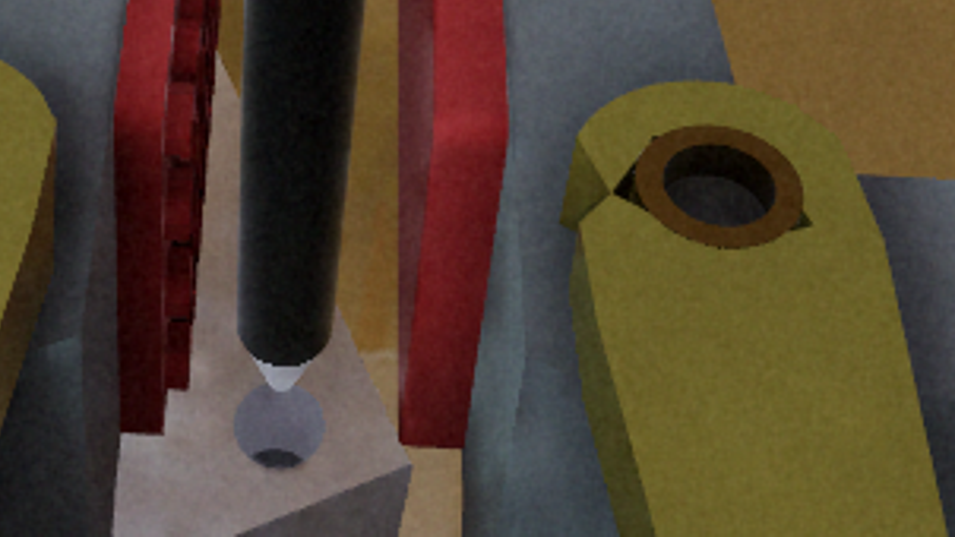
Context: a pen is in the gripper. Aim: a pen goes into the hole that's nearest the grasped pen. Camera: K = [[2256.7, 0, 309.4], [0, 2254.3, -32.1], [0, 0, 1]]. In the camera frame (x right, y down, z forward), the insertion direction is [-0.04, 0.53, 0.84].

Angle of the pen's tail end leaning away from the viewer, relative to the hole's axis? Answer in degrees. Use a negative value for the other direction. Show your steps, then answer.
If it were straight, the pen would be seen about 22° from end-on
It's seen about 25° from end-on
Its tail end leans 25 - 22 = 3° away from the viewer, so its leading end points toward the viewer
So: 3
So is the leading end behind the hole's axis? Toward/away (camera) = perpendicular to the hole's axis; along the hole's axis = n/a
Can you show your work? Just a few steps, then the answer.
Leading end at (280, 385), hole at (279, 425)
Gap along the axis ≈ 20.6 mm
Pushed straight in, it lands at (276, 458)
Its miss has a component of 33.1 px toward the viewer
Scale that way ≈ 8.89 px/mm
Offset = 33.1 / 8.89 = 3.7 mm
So: No
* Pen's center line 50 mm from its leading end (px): (296, 120)
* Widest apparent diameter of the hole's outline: 92 px
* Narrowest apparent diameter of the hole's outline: 86 px
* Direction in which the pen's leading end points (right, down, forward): [-0.04, 0.58, 0.81]
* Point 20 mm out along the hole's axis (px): (284, 352)
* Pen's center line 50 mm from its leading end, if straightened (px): (296, 151)
